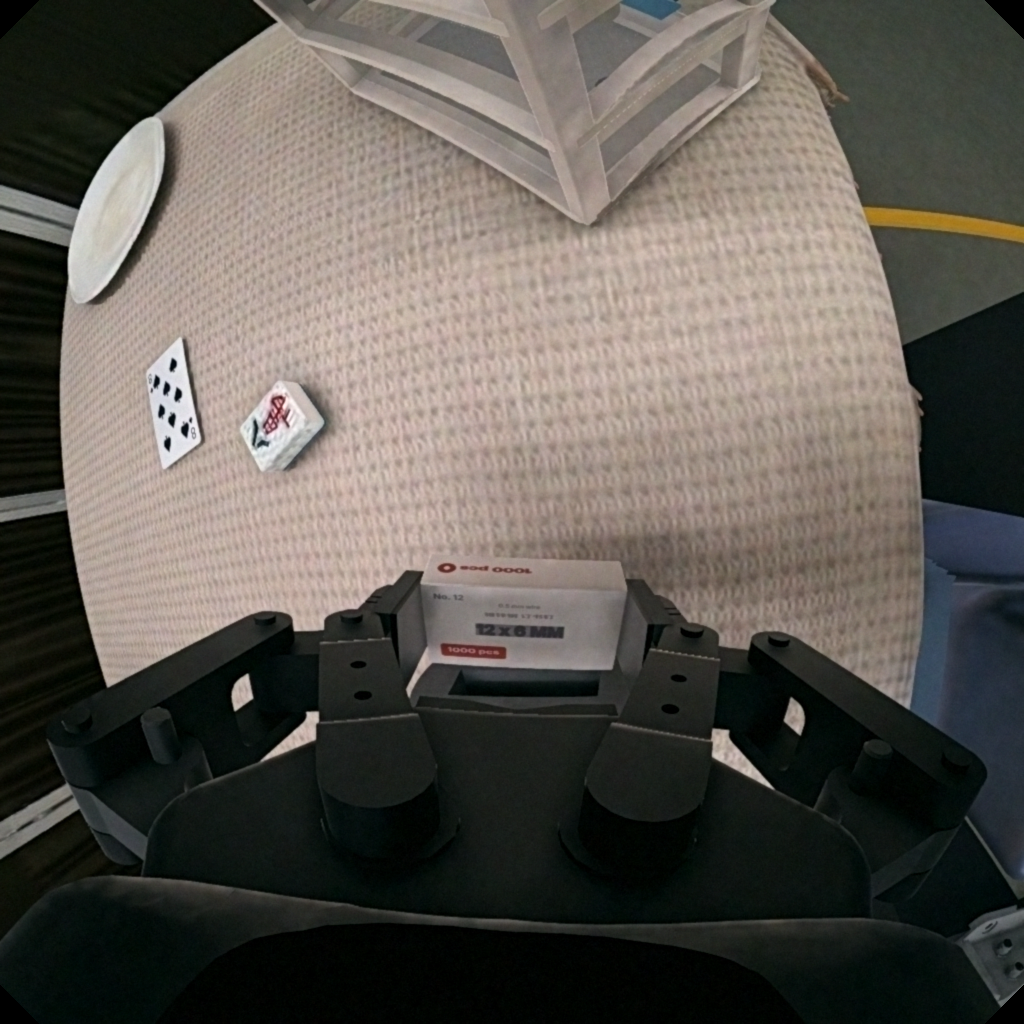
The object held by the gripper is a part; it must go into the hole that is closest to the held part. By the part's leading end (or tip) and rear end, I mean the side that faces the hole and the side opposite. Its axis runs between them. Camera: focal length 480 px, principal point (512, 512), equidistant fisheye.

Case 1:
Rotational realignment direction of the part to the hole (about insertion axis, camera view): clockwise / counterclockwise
clockwise
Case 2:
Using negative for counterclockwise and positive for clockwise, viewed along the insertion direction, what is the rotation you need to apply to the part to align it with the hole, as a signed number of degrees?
+10°
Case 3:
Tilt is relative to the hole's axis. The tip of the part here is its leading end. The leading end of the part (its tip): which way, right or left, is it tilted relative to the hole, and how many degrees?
Left, 10°
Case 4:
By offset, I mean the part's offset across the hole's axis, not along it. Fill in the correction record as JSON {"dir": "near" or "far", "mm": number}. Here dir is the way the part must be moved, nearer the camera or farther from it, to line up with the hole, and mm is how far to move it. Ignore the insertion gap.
{"dir": "far", "mm": 19.4}
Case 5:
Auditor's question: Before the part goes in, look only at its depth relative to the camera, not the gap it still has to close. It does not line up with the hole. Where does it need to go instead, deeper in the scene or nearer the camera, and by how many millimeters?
Deeper in the scene, 19.4 mm
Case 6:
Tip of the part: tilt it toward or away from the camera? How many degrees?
Toward, 10°
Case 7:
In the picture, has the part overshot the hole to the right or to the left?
It has overshot to the right.
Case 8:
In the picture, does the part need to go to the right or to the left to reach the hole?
It needs to go to the left.
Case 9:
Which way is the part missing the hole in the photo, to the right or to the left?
It's missing it to the right.
